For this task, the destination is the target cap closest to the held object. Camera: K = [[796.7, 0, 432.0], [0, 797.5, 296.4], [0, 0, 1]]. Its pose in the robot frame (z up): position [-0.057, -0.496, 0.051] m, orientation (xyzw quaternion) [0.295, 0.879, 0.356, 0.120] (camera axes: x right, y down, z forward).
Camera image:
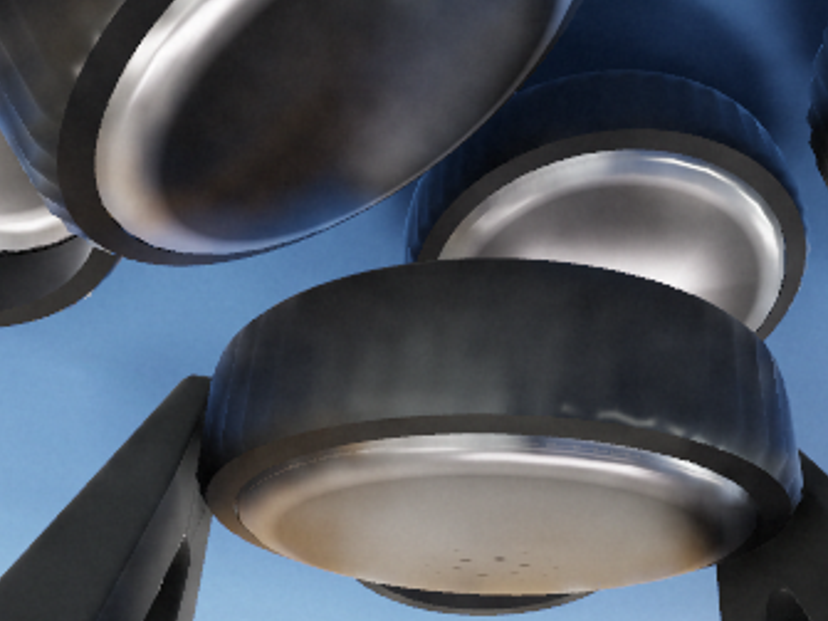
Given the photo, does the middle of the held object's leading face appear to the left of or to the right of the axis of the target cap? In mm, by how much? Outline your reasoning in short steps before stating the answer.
Leading end at (490, 408), target cap at (608, 313)
Gap along the axis ≈ 25.1 mm
Pushed straight on, it lands at (480, 252)
Its miss has a component of 117.0 px left
Scale that way ≈ 7.57 px/mm
Offset = 117.0 / 7.57 = 15.5 mm
Answer: Left, 15.5 mm
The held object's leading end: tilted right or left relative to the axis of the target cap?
Right
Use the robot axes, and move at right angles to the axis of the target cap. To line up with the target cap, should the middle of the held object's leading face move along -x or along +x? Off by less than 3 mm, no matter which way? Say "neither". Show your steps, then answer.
Move right ≈ 15.4 mm, along [-0.90, 0.43, 0.00]
Move to the far side ≈ 14.6 mm, along [0.43, 0.90, 0.00]
x: 15.4 × -0.9 + 14.6 × 0.43 = -7.6 mm
Answer: -x
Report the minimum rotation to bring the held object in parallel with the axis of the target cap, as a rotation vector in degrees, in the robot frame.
[10, -10, 0]
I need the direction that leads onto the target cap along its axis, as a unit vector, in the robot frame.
[0.00, 0.00, -1.00]
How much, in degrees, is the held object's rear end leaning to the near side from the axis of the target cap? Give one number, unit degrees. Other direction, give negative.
-13
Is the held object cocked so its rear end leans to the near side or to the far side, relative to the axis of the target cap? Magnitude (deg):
Far side, 13 degrees
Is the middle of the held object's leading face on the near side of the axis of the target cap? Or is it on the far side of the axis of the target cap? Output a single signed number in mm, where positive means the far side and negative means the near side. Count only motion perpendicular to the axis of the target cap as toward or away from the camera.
-14.6
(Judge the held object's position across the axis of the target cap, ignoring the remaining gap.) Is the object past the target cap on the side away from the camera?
No
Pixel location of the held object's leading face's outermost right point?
(777, 395)
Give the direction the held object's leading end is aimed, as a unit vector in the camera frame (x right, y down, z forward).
[0.04, -0.85, 0.53]
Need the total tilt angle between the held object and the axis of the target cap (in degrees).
14 degrees
